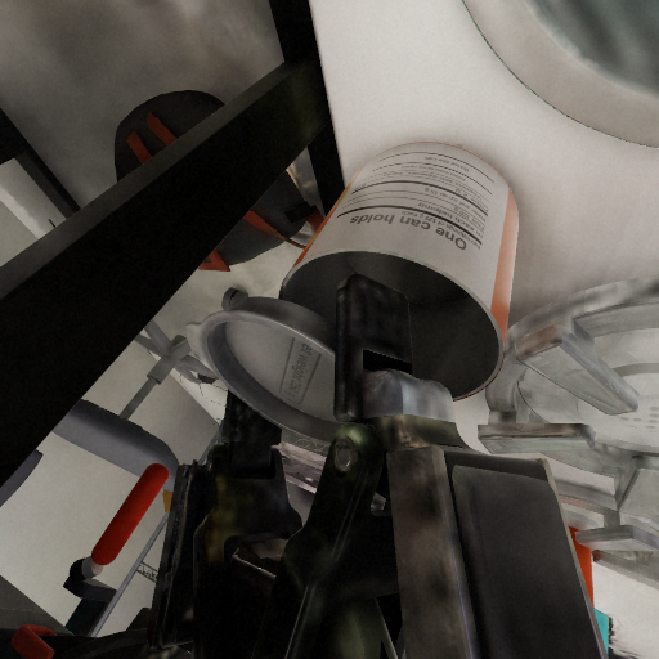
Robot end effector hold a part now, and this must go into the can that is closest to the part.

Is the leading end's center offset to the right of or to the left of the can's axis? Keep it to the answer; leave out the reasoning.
left
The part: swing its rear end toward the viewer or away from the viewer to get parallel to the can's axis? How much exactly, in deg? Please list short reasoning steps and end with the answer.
Leading end at (300, 367)
10 mm back along its center line: (285, 391)
If it were straight, that would be at (287, 392)
The difference has a component of 0.3 px toward the viewer
At about 1.3 px/mm, that's 0.3 / 1.3 = 0.2 mm
Its rear end leans asin(0.2 / 10) = 1° that way, so its leading end points away from the viewer
Answer: away, 1 degree
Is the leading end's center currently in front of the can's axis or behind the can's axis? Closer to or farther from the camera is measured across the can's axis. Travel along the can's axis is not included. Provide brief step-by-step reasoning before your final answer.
Leading end at (300, 367), can at (380, 340)
Gap along the axis ≈ 6.8 mm
Pushed straight in, it lands at (308, 351)
Its miss has a component of 40.3 px away from the viewer
Scale that way ≈ 1.75 px/mm
Offset = 40.3 / 1.75 = 23.0 mm
Answer: behind
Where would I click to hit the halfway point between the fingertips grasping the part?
(304, 311)
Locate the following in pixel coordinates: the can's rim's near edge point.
(426, 265)
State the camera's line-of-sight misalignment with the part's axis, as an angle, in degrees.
62 degrees
